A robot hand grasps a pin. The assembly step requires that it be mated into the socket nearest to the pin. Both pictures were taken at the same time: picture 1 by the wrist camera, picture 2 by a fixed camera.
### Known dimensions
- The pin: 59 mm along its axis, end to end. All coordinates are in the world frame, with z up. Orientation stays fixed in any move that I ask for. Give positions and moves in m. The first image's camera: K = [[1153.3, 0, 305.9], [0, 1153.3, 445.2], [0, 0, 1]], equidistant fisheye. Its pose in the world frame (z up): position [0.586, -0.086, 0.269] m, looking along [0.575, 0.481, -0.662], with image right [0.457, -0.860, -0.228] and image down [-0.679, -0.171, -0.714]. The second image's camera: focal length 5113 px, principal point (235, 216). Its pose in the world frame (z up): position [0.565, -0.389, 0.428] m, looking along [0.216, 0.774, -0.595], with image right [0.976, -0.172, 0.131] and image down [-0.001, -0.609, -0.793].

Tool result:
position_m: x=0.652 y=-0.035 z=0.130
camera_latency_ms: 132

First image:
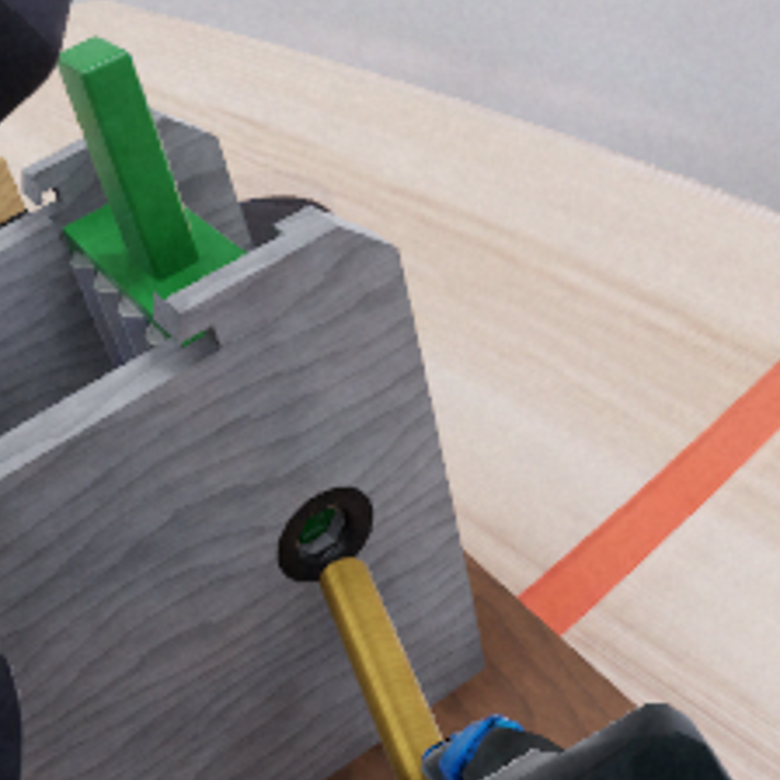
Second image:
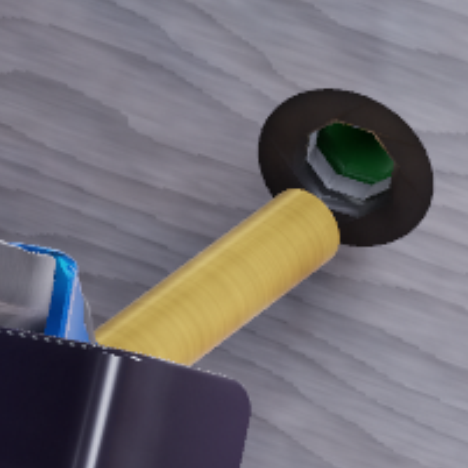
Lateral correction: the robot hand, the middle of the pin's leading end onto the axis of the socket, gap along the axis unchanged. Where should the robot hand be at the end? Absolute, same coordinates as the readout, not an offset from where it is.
x=0.653 y=-0.036 z=0.134

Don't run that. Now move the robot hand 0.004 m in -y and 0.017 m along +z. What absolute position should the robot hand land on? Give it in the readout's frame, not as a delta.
x=0.652 y=-0.039 z=0.147
